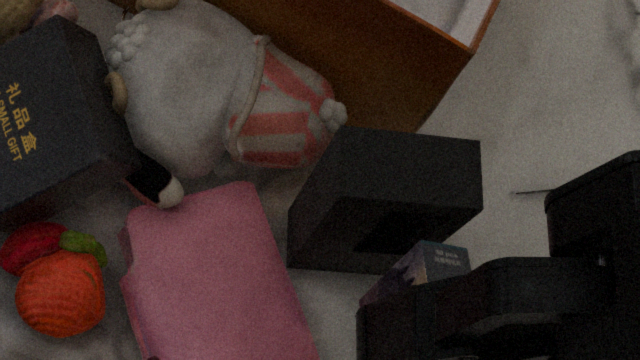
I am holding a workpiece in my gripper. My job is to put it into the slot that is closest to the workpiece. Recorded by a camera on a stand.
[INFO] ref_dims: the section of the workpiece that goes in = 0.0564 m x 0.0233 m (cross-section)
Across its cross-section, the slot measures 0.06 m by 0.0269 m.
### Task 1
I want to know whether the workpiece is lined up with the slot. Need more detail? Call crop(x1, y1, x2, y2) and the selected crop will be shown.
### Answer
crop(280, 140, 500, 360)
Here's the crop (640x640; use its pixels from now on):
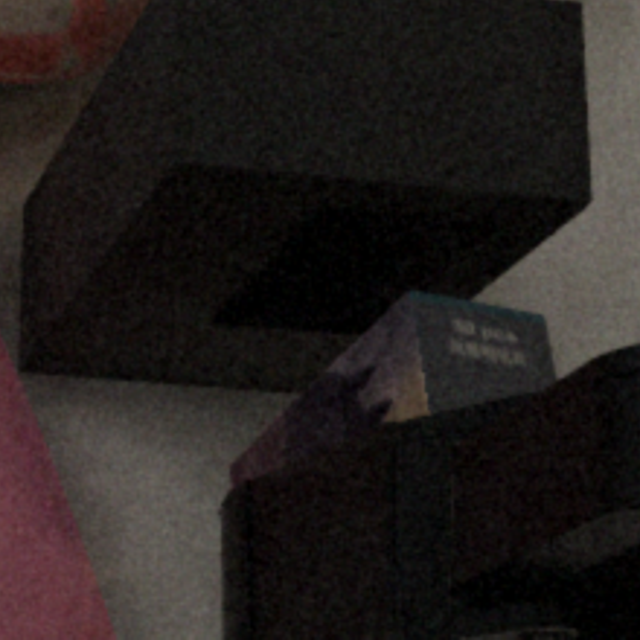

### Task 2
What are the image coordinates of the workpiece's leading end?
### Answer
(379, 390)

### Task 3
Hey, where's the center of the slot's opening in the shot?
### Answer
(345, 276)

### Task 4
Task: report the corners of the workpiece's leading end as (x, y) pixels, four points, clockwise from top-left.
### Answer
(226, 463), (408, 285), (546, 311), (355, 483)

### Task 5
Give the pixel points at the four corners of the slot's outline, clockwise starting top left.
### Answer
(319, 207), (499, 224), (367, 336), (209, 322)

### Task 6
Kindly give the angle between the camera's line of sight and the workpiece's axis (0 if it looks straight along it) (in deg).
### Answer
62°

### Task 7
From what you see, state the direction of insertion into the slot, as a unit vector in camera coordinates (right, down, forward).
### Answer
[0.02, -0.93, 0.36]

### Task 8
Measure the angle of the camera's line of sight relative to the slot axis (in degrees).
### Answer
73°

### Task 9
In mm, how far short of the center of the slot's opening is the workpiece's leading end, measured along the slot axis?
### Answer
18 mm

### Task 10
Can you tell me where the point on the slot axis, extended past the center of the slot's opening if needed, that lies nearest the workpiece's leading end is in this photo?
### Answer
(346, 390)

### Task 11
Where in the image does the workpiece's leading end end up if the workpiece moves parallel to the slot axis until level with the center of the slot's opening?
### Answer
(377, 276)

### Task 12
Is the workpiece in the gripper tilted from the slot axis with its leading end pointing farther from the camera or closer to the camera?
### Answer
farther

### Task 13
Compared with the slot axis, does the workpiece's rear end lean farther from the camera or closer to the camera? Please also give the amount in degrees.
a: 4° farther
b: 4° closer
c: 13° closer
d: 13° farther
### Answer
c

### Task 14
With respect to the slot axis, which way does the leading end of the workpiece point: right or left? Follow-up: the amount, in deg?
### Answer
left, 6°

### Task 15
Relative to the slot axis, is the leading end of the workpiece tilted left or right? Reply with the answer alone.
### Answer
left

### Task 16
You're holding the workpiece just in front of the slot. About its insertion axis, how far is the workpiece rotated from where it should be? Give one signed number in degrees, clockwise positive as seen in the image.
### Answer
+13°
